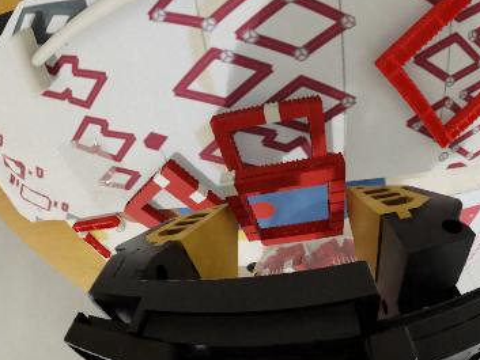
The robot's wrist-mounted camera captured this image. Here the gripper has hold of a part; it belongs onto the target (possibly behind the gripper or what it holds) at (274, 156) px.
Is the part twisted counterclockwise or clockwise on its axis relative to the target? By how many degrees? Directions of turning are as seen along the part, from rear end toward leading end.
clockwise, 1°
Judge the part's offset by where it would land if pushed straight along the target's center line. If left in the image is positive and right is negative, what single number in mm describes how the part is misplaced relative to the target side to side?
-6.8 mm
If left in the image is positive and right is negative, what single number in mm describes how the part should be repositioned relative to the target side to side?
+6.8 mm
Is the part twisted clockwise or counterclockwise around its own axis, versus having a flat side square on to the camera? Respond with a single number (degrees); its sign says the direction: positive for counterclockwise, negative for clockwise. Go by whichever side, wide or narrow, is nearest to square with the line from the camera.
6
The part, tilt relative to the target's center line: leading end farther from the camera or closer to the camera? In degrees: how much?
closer, 3°
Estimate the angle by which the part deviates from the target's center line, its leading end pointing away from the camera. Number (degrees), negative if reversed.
-3
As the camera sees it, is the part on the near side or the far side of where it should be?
the far side
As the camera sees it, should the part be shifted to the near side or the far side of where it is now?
the near side
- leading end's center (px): (289, 202)
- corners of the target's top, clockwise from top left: (207, 123), (322, 100), (330, 184), (239, 198)
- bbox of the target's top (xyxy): [207, 100, 330, 198]
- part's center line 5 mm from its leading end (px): (289, 210)
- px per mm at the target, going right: 1.9
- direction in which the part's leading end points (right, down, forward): [-0.05, -0.71, 0.71]
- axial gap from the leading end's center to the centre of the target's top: 18.1 mm
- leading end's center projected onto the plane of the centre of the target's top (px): (287, 179)
